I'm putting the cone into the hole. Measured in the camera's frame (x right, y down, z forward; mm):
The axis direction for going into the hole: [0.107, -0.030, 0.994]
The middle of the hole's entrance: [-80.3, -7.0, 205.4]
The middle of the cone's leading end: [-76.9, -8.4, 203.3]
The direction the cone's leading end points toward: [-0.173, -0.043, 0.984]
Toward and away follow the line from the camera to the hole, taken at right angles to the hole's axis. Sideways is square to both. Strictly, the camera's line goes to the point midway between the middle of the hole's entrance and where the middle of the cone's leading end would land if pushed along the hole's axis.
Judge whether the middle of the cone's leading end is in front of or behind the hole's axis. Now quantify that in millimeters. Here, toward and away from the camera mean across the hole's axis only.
3.6 mm in front

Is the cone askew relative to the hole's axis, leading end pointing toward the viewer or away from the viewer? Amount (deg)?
16° away

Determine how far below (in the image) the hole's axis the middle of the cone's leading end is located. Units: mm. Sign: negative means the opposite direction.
-1.5

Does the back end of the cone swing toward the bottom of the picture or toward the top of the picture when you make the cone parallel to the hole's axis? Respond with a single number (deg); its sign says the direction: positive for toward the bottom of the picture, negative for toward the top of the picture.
-1
